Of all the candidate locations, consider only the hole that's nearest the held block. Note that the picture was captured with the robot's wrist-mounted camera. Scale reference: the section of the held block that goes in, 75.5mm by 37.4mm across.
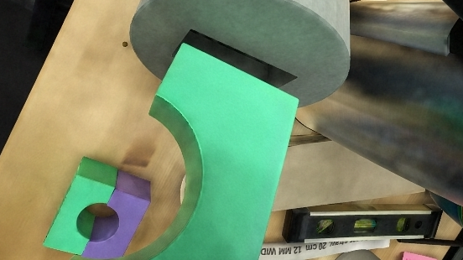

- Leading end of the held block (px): (231, 82)
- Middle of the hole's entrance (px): (232, 66)
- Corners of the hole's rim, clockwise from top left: (190, 28), (298, 77), (264, 95), (170, 56)
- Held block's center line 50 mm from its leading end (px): (201, 157)
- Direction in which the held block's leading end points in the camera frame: [0.36, -0.81, 0.47]
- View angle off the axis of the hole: 58.7°
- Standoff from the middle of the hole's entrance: 14 mm
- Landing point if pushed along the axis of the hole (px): (235, 63)

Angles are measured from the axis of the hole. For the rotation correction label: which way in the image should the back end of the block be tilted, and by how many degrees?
Right, 8.7°

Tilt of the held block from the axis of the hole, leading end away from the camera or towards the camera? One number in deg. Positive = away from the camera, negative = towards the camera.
1.2

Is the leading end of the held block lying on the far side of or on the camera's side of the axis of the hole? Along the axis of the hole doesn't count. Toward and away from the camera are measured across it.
Camera's side

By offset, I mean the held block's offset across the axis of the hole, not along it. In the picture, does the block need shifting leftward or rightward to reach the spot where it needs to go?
It needs shifting leftward.

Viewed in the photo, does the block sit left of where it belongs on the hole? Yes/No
No

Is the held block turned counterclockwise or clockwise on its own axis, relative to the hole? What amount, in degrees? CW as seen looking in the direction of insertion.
Counterclockwise, 8.0°

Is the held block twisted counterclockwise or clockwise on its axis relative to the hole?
Counterclockwise
